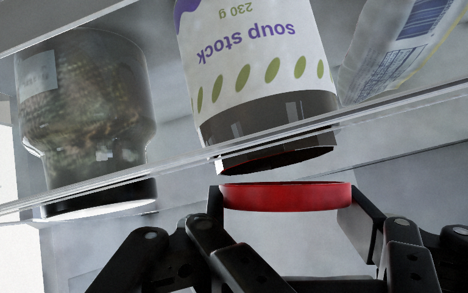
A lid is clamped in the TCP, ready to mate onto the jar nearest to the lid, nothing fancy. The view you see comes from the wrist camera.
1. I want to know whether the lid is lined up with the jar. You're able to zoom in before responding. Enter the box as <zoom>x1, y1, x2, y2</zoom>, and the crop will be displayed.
<zoom>180, 70, 380, 270</zoom>
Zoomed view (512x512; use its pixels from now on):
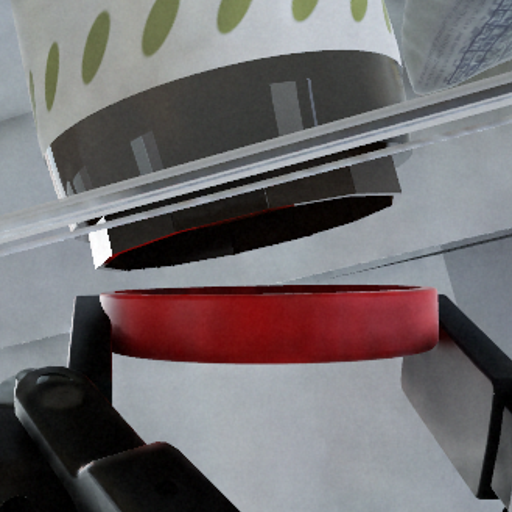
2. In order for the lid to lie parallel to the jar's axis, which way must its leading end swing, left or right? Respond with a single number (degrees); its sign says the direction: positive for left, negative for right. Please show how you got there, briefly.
Leading end at [263, 289]
10 mm back along its center line: [265, 341]
If it were straight, that would be at [275, 340]
The difference has a component of 10.0 px left
At about 5.2 px/mm, that's 10.0 / 5.2 = 1.9 mm
Its tail end leans asin(1.9 / 10) = 11° that way, so its leading end points right
Answer: 11
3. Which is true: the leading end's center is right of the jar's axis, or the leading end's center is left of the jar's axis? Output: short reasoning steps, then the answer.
Leading end at [263, 289], jar at [247, 237]
Gap along the axis ≈ 9.3 mm
Pushed straight on, it lands at [252, 242]
Its miss has a component of 3.6 px right
Scale that way ≈ 5.26 px/mm
Offset = 3.6 / 5.26 = 0.7 mm
Answer: right
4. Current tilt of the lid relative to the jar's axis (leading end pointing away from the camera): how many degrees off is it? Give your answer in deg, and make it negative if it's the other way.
-4
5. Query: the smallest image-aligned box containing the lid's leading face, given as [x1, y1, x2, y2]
[100, 284, 437, 295]
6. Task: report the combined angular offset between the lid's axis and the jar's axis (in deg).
12
